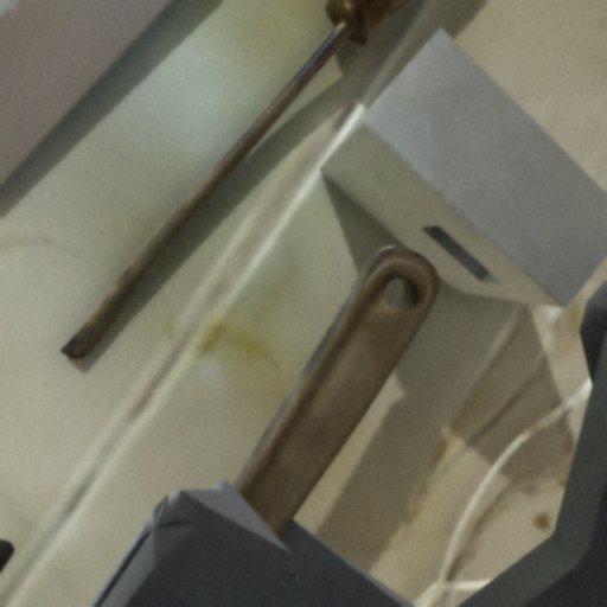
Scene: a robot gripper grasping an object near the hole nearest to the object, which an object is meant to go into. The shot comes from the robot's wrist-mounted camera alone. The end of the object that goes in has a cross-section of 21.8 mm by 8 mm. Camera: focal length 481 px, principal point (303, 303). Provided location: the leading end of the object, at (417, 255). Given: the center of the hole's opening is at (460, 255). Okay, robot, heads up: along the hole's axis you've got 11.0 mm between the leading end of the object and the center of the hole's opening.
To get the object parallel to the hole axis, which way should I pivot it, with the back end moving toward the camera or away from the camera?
Toward
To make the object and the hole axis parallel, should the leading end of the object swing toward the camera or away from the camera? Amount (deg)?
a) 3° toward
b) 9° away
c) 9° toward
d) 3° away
d
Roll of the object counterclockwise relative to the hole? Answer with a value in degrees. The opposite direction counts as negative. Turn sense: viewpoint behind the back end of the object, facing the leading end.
0
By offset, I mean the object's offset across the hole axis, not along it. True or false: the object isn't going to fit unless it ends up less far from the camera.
False
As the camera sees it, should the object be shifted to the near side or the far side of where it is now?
the far side
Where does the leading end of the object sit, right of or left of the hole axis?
Left
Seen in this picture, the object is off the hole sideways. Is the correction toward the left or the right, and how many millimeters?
Toward the right, 10.0 mm
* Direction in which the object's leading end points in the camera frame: [0.54, -0.84, -0.01]
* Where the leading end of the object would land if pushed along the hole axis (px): (441, 225)
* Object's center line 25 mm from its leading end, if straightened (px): (363, 322)
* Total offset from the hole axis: 15.9 mm
